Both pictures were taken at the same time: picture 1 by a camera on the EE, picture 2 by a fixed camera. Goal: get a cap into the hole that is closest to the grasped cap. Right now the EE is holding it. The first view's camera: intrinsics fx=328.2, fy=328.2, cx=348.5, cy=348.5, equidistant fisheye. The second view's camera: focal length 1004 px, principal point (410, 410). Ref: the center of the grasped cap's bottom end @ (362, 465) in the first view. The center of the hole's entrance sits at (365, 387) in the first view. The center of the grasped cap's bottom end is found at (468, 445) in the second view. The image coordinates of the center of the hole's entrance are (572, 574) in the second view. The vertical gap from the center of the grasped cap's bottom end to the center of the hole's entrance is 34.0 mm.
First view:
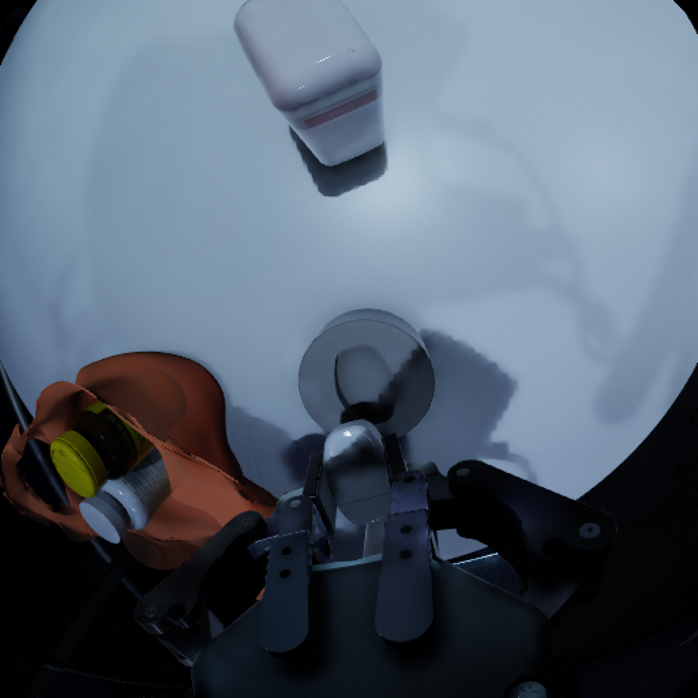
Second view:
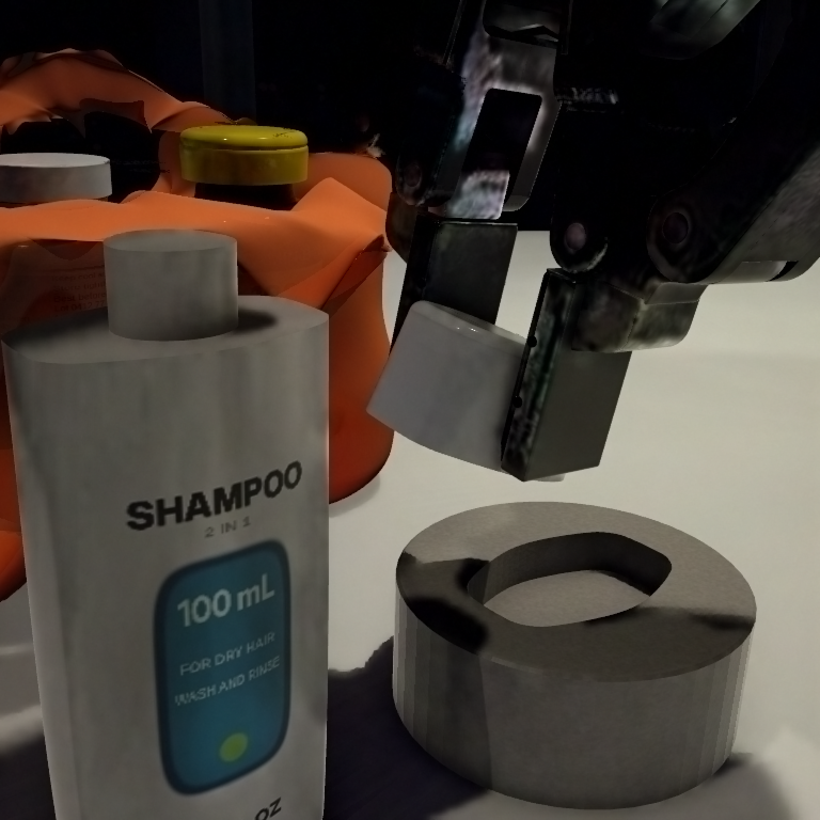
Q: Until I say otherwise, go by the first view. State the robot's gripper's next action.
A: Tilt the cap's tail end 3° to the right and 24° further from the camera, pivoting on its leading end. Move the cap 3.9 mm to the left and 27.0 mm nearer to the camera. Then slide it straight in.
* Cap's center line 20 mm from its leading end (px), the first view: (359, 476)
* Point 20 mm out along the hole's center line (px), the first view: (362, 404)
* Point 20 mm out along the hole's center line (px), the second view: (580, 490)
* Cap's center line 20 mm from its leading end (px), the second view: (511, 351)
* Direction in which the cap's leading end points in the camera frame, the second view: [-0.40, 0.90, 0.15]
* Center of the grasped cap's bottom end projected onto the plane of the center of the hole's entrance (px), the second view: (460, 599)
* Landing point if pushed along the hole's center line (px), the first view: (366, 429)
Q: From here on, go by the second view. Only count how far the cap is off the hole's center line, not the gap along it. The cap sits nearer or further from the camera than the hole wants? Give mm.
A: Nearer, 14.8 mm.
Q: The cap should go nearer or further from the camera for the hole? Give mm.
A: Further, 14.8 mm.
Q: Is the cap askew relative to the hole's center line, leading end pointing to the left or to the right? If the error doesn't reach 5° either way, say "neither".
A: Left
